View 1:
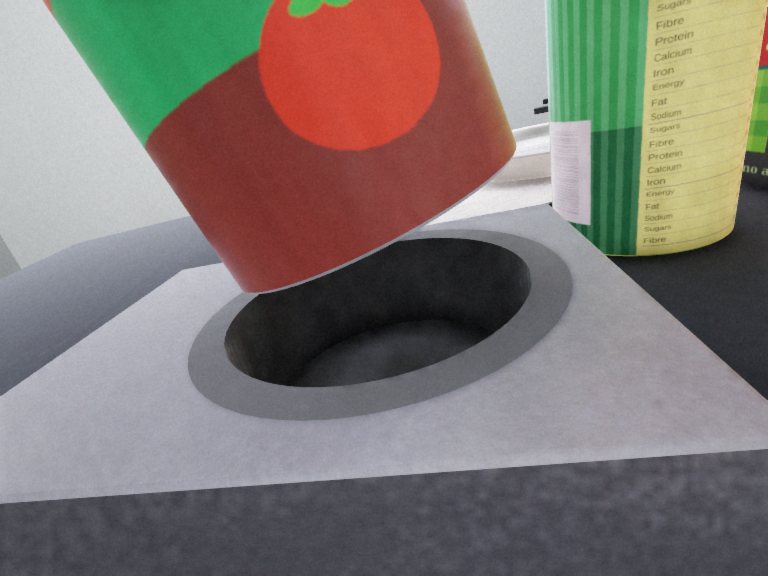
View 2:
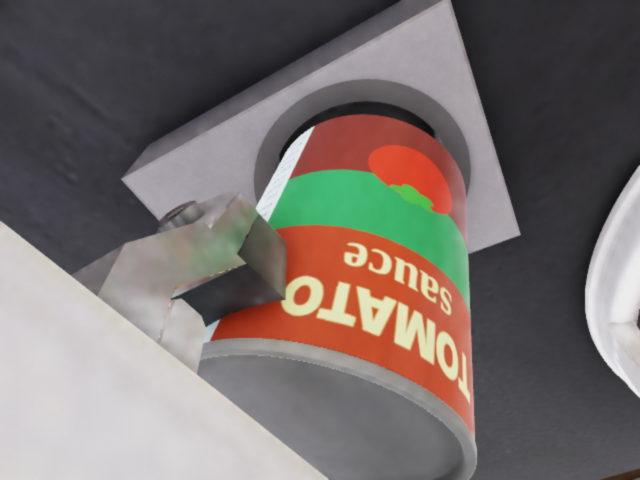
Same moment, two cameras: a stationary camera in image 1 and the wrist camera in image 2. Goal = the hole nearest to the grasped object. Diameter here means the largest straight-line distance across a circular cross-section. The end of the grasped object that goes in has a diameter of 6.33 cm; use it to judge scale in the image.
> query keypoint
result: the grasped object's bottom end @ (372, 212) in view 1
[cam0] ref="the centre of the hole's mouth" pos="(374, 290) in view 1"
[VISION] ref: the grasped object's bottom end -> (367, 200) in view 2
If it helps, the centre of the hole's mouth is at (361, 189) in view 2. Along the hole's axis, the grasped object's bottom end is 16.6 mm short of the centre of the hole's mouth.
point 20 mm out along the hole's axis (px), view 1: (352, 204)
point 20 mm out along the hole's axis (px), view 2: (365, 219)
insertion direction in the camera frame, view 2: [0.01, -0.60, 0.80]

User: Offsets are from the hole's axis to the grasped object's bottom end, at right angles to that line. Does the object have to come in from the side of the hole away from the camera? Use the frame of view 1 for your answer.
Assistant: Yes
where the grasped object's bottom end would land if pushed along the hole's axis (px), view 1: (388, 281)
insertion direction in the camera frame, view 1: [0.21, 0.89, 0.39]
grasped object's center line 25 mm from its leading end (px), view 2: (354, 252)
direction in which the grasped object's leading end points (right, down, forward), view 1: [0.45, 0.83, 0.34]
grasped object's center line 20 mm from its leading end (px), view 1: (326, 123)

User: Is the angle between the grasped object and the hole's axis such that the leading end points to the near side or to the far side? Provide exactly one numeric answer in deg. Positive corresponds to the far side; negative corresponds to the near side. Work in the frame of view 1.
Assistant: -2.6

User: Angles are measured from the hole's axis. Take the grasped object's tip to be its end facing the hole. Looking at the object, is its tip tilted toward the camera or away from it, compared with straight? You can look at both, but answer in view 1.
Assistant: toward

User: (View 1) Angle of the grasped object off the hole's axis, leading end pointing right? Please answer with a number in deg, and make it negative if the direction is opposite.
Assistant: 14.1

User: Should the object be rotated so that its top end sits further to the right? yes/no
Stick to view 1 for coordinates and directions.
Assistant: yes
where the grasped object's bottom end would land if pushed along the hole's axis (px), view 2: (363, 177)
